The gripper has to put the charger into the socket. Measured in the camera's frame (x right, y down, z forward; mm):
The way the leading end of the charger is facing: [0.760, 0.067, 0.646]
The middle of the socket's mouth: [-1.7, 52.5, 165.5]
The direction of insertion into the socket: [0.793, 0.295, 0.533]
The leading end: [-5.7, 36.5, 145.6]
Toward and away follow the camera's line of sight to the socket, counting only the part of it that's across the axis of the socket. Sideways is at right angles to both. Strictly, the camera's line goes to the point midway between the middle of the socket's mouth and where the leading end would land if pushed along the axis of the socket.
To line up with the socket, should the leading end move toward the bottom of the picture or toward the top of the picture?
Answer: down
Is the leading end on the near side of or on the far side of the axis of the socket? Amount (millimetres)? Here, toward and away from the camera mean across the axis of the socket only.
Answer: near side, 16 mm
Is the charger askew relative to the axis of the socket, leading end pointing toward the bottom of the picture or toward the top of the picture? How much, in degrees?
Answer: up, 14°
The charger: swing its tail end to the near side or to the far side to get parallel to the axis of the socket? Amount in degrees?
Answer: far side, 5°
